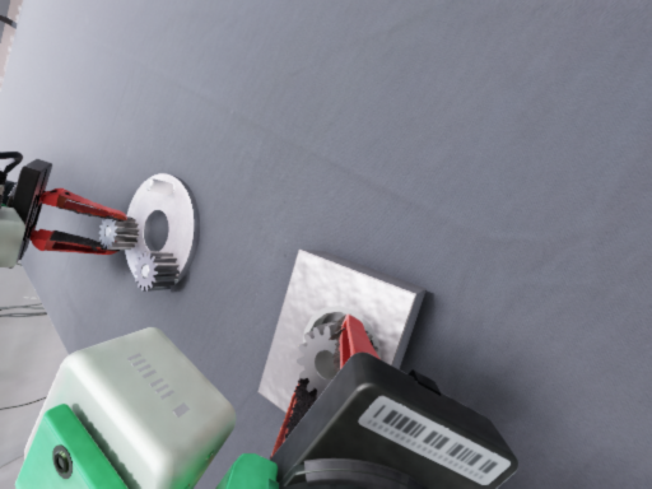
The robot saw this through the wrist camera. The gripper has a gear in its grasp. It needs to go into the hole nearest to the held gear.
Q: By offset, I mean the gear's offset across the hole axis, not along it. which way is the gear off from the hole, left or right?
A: right
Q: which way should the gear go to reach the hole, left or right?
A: left
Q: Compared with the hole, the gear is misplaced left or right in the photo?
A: Right
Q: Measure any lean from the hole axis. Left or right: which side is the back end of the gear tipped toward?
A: Left
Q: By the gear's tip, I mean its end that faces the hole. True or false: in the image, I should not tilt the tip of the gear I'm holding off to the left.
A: False
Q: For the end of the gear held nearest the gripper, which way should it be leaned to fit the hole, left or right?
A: right
